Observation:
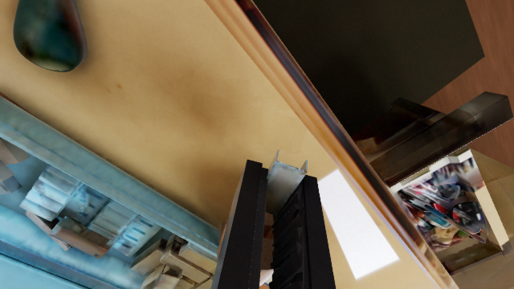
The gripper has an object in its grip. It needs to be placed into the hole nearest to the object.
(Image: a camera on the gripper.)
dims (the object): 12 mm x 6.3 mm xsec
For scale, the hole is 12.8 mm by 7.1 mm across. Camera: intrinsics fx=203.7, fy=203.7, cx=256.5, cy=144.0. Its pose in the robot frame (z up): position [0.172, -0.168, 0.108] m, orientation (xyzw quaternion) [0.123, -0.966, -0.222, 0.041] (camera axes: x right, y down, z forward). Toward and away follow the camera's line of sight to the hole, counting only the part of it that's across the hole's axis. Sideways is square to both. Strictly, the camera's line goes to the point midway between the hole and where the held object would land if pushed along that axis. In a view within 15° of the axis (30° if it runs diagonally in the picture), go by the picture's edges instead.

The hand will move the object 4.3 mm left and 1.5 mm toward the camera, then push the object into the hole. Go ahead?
No. That move goes the wrong way. Turn the object 10° counterclockwise, as seen from its rear end. Move the object 4.3 mm right and 1.5 mm toward the camera. Then guide it straight in.
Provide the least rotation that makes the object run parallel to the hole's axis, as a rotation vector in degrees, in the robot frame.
[1, 0, 1]
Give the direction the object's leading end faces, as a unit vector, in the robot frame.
[0.01, 0.96, -0.30]
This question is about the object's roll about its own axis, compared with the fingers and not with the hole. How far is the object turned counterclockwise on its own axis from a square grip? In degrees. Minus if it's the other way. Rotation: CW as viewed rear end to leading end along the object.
-7
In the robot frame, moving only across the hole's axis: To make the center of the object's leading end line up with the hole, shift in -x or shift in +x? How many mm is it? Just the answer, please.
3.2 mm -x
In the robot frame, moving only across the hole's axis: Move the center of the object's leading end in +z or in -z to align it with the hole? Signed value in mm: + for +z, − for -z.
3.1
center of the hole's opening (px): [261, 230]
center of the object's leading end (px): [265, 205]
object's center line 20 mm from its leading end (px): [279, 181]
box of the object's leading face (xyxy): [252, 196, 278, 215]
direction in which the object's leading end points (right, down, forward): [-0.26, 0.70, 0.66]
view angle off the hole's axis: 29°
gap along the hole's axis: 18.7 mm
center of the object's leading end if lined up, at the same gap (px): [272, 213]
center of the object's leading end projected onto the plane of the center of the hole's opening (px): [255, 223]
